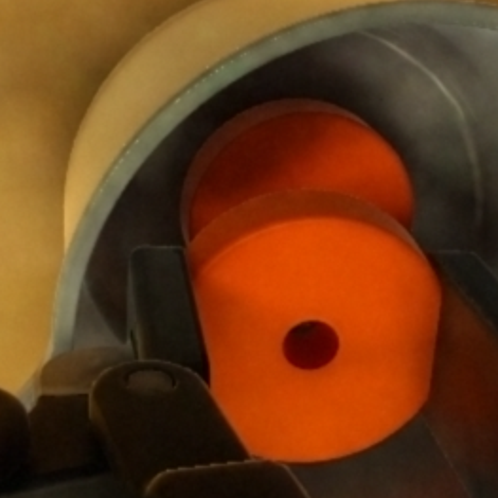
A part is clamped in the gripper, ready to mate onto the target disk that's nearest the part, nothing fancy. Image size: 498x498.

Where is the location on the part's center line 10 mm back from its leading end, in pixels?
(309, 346)
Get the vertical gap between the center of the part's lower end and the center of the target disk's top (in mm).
30.4 mm
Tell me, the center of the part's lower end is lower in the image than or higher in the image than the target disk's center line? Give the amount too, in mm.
lower, 1.7 mm
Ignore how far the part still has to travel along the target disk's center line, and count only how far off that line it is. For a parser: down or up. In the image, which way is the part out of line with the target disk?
down
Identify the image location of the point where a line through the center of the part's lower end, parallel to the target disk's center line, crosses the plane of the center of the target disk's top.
(248, 234)
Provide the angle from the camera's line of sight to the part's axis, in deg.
29.6 deg
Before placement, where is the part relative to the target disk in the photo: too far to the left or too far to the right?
It's too far to the left.
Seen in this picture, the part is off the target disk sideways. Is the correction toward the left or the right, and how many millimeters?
Toward the right, 8.7 mm
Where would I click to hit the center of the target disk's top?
(302, 223)
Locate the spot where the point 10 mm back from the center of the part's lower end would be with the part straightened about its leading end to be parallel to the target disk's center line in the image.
(315, 341)
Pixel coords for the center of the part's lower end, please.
(296, 310)
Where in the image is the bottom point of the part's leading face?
(286, 424)
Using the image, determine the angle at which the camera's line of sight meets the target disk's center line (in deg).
24.8 deg
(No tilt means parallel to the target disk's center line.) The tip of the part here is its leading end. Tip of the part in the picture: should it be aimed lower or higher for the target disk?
lower
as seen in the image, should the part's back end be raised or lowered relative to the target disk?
it should be raised.
